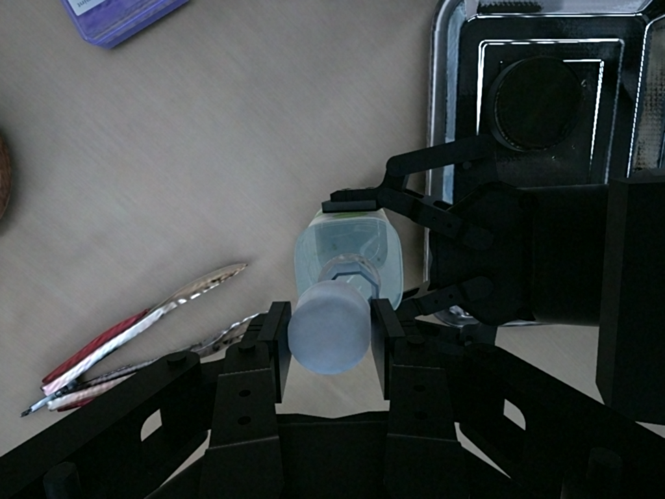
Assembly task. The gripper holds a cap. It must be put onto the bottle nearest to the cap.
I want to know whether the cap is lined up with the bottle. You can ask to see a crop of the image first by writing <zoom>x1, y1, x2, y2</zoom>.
<zoom>220, 200, 410, 390</zoom>
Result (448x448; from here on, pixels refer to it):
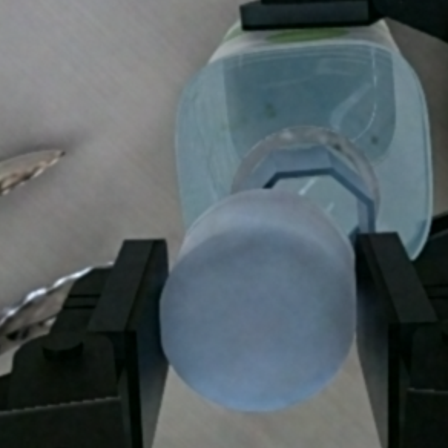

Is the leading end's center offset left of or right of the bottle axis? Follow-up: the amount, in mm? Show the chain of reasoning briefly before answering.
Leading end at (266, 274), bottle at (309, 234)
Gap along the axis ≈ 12.6 mm
Pushed straight on, it lands at (263, 248)
Its miss has a component of 48.0 px left
Scale that way ≈ 5.24 px/mm
Offset = 48.0 / 5.24 = 9.2 mm
So: left, 9.2 mm

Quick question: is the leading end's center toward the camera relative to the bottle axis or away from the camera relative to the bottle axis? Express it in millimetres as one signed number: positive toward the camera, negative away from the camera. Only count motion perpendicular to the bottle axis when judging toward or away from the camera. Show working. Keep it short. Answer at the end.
Leading end at (266, 274), bottle at (309, 234)
Gap along the axis ≈ 12.6 mm
Pushed straight on, it lands at (263, 248)
Its miss has a component of 6.0 px away from the camera
Scale that way ≈ 4.95 px/mm
Offset = 6.0 / 4.95 = 1.2 mm
So: -1.2

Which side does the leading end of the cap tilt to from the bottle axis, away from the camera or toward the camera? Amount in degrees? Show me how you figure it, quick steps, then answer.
If it were straight, the cap would be seen about 22° from end-on
It's seen about 23° from end-on
Its back end leans 23 - 22 = 1° away from the camera, so its leading end points toward the camera
So: toward, 1 degree
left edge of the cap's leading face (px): (177, 289)
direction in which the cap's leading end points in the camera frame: [-0.01, -0.22, 0.97]
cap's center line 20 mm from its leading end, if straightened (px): (271, 323)
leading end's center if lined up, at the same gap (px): (315, 258)
